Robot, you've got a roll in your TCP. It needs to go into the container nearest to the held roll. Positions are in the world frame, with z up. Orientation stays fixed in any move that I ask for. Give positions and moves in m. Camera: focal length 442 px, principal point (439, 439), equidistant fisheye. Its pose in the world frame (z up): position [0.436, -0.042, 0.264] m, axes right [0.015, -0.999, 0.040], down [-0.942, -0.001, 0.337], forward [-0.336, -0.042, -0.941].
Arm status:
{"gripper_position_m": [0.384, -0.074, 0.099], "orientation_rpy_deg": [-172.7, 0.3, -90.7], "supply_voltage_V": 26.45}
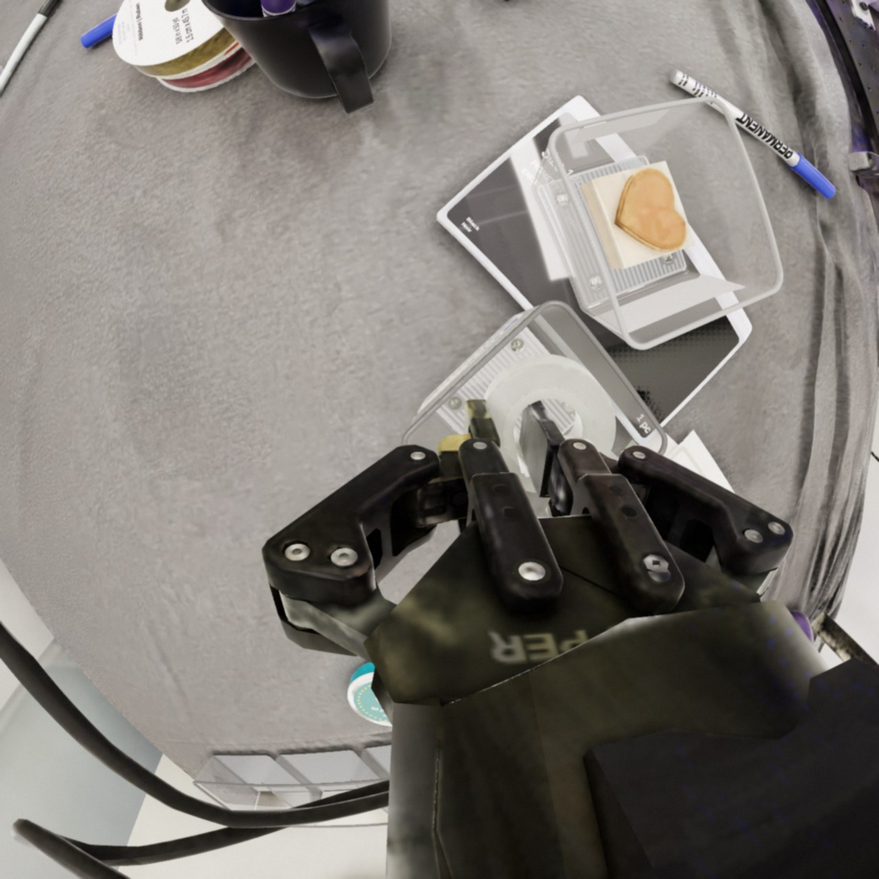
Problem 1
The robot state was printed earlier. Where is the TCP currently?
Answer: [0.384, -0.074, 0.099]

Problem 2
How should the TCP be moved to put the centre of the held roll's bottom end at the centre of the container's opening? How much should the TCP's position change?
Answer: [-0.018, -0.005, -0.010]
